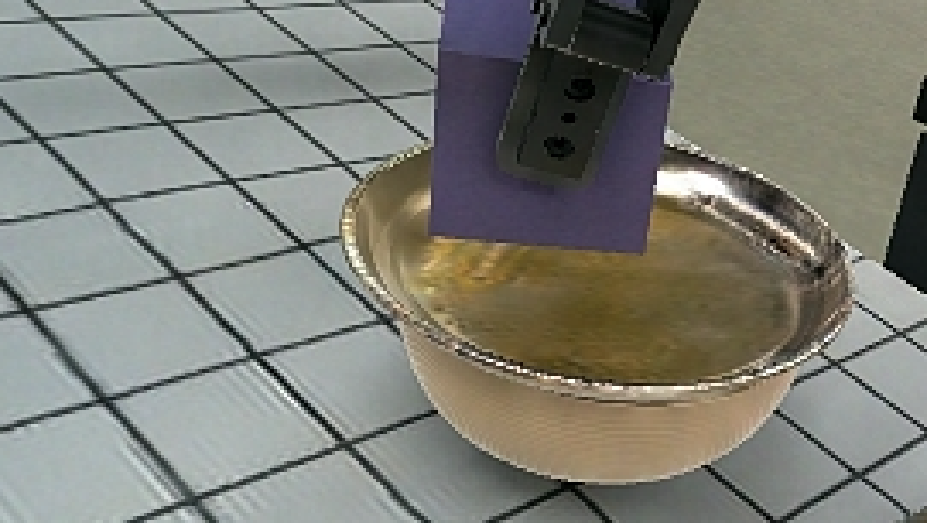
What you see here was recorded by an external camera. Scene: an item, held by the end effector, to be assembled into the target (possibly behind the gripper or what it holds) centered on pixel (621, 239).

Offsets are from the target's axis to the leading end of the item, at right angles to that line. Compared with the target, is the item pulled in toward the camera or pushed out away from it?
Pulled in
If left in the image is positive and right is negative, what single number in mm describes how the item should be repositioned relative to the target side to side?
-22.6 mm
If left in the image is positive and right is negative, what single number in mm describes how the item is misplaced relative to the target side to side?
+22.6 mm
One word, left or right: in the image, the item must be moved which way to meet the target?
right
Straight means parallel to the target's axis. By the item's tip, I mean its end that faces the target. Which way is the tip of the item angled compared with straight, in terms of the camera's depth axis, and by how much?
Away from the camera, 3°
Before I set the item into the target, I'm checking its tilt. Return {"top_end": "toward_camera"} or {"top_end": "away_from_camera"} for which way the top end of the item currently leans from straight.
{"top_end": "toward_camera"}
